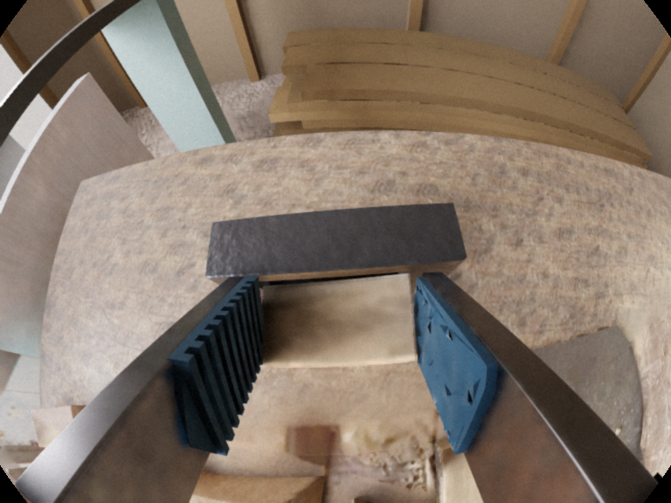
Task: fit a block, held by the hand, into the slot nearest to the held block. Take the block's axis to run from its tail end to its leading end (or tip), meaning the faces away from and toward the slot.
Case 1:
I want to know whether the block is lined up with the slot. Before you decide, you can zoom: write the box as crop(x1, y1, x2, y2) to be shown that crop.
crop(210, 200, 480, 470)
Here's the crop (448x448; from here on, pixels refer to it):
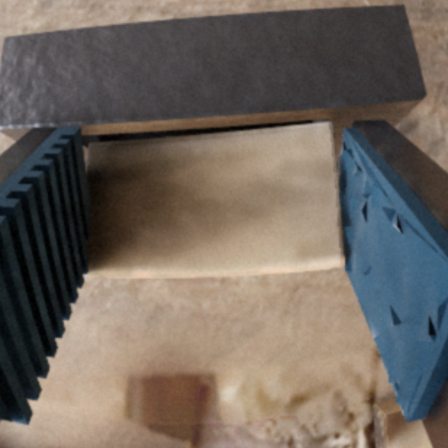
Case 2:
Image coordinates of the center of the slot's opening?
[202, 141]
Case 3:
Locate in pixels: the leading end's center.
[212, 143]
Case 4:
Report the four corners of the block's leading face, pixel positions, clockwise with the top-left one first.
[87, 141], [332, 118], [328, 141], [117, 160]
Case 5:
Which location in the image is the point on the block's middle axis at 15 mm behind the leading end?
[215, 223]
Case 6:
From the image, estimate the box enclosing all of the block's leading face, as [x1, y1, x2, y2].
[87, 118, 332, 160]
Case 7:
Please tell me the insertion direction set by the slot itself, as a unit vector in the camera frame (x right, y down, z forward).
[-0.05, -0.93, 0.38]
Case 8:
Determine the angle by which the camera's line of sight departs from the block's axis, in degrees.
74.2
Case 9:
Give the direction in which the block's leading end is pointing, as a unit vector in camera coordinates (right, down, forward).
[-0.04, -0.92, 0.39]
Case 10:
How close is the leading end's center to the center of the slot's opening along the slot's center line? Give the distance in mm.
1.1 mm
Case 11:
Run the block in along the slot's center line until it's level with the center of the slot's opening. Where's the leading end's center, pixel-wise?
[211, 137]
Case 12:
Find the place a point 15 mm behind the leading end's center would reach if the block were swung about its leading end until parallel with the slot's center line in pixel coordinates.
[216, 223]
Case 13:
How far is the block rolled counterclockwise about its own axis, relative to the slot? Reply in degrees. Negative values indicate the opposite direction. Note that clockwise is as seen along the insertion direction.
7.2
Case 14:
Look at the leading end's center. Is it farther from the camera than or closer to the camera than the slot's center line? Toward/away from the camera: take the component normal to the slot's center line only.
closer
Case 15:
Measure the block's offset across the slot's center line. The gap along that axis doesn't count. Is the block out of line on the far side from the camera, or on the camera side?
On the camera side, 2.7 mm.
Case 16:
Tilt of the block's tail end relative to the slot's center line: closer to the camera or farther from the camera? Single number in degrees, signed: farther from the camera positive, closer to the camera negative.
-1.0
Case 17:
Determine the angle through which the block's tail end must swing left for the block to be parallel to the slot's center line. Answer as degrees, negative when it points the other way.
-0.8
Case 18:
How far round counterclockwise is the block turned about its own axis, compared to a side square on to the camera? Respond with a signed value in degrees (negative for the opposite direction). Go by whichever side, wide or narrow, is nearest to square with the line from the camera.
10.3
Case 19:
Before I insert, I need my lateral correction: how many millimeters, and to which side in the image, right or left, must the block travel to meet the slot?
1.7 mm, left
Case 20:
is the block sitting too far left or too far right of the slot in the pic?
too far right
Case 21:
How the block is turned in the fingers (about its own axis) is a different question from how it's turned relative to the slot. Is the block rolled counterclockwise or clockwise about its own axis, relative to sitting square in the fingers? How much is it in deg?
9.8 deg counterclockwise
